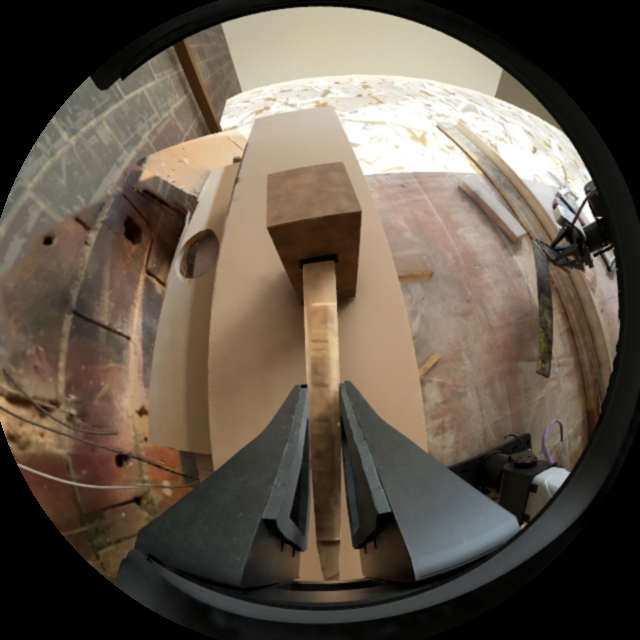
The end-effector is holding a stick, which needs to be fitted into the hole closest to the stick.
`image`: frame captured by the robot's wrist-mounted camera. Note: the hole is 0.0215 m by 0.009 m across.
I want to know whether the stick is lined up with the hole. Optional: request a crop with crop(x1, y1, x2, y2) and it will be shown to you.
crop(240, 220, 380, 360)
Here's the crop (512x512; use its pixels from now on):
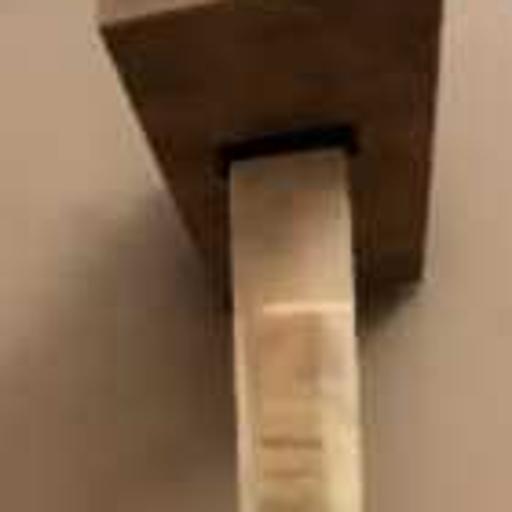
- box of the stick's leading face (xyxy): [233, 144, 346, 167]
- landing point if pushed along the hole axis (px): (288, 143)
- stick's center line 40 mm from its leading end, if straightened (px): (333, 422)
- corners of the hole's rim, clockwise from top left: (209, 146), (358, 121), (360, 156), (220, 179)
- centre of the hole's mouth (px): (287, 151)
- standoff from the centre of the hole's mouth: 2 mm
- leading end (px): (290, 156)
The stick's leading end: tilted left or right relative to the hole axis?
right
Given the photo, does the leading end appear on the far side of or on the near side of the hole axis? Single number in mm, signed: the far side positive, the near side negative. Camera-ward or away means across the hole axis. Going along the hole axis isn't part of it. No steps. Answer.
-2
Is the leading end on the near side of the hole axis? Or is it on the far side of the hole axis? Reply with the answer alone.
near side
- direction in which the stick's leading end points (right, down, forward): [-0.05, -0.94, 0.33]
